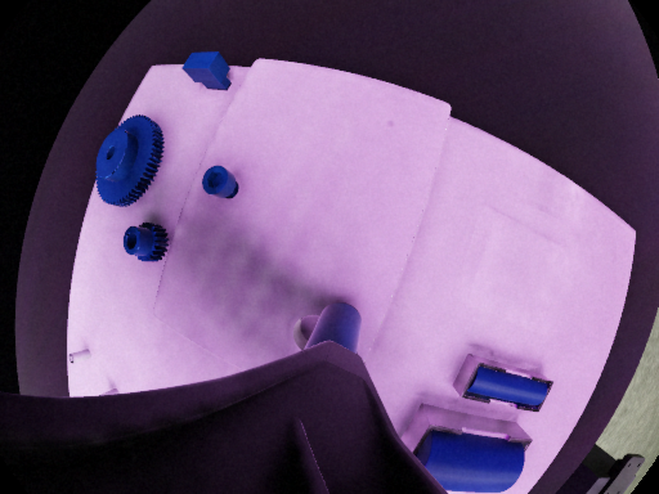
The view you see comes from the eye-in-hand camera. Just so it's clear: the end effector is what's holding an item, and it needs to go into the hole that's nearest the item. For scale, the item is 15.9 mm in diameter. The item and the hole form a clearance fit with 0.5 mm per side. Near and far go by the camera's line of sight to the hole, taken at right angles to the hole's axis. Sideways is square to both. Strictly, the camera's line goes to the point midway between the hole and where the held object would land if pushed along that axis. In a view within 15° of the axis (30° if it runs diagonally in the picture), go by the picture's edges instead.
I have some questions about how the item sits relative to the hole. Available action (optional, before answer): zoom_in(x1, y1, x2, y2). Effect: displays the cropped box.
zoom_in(280, 270, 430, 420)
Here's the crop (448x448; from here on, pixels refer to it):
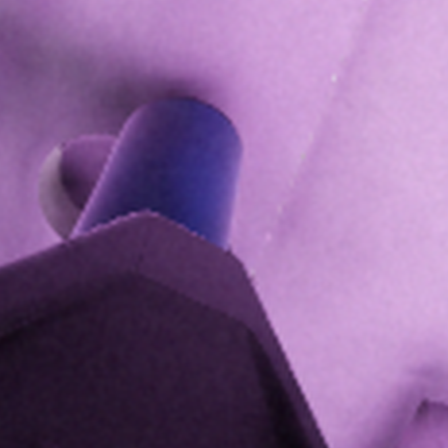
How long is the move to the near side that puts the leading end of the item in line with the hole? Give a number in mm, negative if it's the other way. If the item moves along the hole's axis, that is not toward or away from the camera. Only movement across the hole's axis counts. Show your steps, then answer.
Leading end at [181, 150], hole at [98, 194]
Gap along the axis ≈ 5.9 mm
Pushed straight in, it lands at [184, 141]
Its miss has a component of 85.7 px to the near side
Scale that way ≈ 7.02 px/mm
Offset = 85.7 / 7.02 = 12.2 mm
So: -12.2
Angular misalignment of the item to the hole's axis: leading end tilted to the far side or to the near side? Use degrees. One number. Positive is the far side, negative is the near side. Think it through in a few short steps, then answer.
If it were straight, the item would be seen about 13° from end-on
It's seen about 29° from end-on
Its rear end leans 29 - 13 = 16° to the far side, so its leading end points to the near side
So: -16
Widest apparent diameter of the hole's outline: 125 px
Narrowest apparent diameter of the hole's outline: 116 px
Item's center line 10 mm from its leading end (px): [169, 190]
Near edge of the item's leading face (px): [208, 101]
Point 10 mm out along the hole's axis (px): [85, 214]
